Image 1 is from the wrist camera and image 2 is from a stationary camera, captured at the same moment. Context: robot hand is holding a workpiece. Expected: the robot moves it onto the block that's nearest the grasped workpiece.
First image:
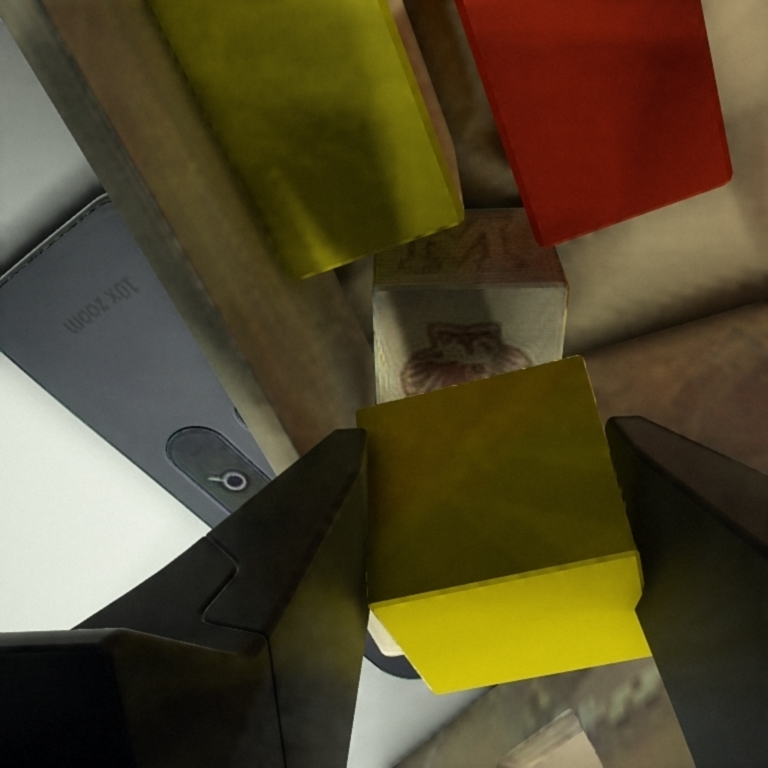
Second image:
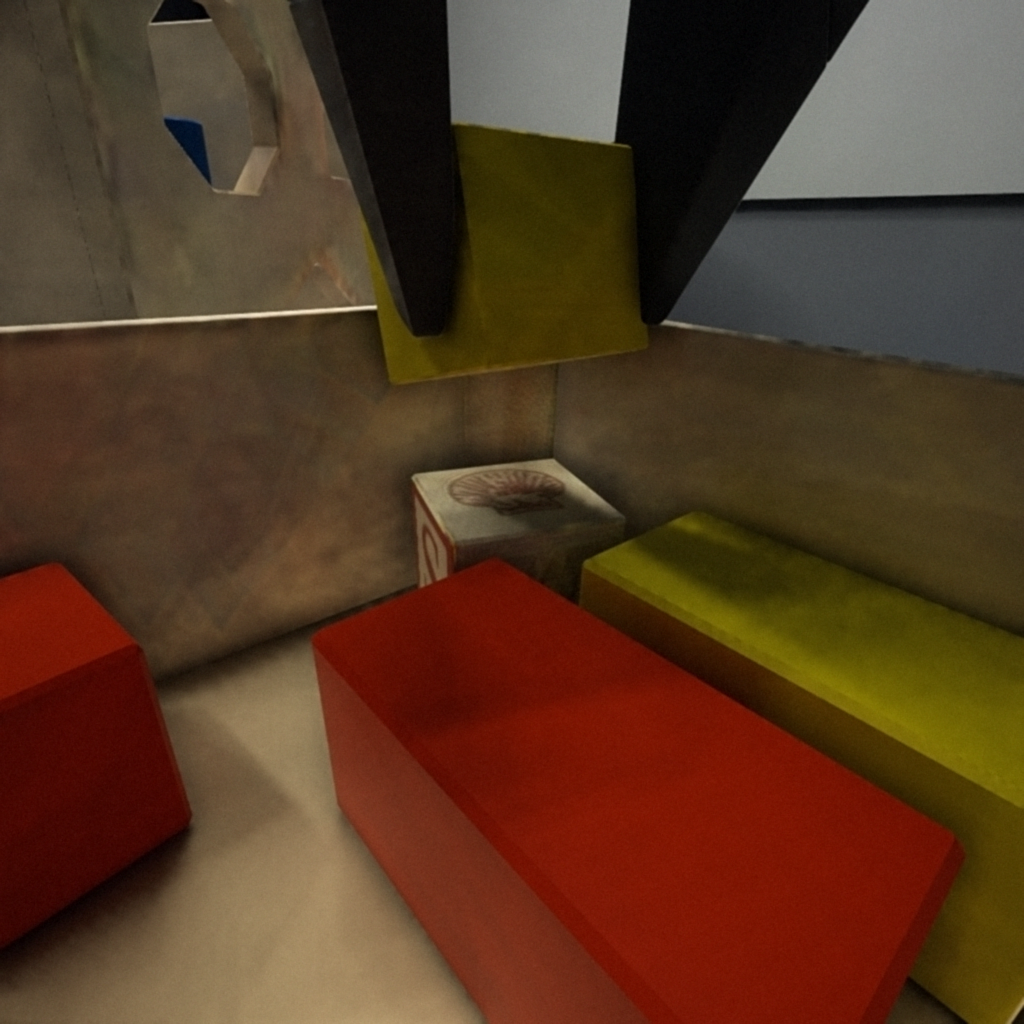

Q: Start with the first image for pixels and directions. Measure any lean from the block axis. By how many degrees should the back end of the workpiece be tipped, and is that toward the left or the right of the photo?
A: 2°, toward the left.
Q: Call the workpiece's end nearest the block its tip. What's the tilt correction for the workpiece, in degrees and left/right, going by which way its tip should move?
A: 2° right
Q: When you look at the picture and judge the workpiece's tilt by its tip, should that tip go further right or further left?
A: The tip should go further right.
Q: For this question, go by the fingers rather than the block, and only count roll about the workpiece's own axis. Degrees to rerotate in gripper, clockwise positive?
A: +14°
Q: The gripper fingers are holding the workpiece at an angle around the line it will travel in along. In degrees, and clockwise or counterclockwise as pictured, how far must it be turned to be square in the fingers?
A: 14 degrees, clockwise
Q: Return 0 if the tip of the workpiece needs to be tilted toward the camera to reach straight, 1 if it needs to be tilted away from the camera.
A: 1
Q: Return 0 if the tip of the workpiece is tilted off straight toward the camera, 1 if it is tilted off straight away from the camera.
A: 0
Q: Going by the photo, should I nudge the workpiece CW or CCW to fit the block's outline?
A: Nudge it 16° CW.
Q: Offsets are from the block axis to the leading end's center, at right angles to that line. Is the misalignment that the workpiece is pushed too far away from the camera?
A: No
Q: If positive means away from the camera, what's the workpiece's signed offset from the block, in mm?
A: -2.5 mm
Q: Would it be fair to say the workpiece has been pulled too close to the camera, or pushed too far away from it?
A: pulled
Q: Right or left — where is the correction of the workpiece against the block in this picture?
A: Left
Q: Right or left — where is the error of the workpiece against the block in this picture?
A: Right
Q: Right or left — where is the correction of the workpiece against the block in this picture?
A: Left
